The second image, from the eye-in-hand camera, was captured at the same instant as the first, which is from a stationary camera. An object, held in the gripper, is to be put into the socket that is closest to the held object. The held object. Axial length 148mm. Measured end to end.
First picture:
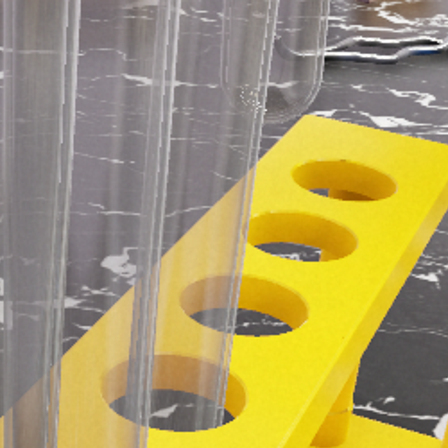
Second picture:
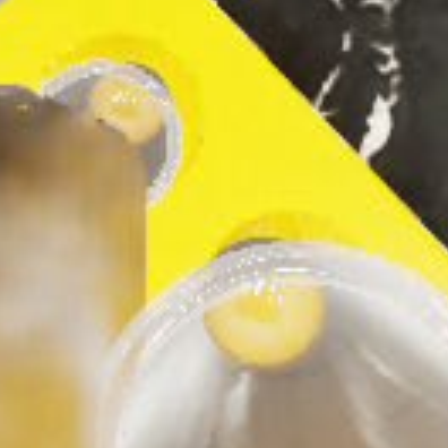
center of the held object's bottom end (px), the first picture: (267, 119)
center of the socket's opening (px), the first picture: (243, 303)
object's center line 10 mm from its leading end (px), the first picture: (272, 55)
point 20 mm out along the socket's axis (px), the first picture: (258, 194)
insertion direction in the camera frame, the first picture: [-0.09, 0.83, 0.55]
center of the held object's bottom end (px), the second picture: (262, 303)
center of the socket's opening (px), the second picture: (287, 295)
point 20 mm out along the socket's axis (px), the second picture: (297, 315)
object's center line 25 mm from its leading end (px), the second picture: (264, 313)
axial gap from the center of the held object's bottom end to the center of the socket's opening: 34.5 mm
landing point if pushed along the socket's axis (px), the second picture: (249, 271)
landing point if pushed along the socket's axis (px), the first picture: (240, 319)

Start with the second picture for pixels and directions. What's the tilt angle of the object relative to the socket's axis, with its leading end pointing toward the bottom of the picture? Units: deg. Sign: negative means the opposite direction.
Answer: 4.9

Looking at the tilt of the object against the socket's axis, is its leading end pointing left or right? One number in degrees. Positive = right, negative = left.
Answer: 2.3

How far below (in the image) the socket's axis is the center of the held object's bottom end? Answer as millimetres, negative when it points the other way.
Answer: -3.2

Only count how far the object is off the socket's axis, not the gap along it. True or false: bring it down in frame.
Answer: True

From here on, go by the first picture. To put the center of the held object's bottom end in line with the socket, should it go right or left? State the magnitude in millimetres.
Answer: 0.2 mm right

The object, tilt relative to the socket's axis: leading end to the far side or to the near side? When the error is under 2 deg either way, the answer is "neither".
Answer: far side
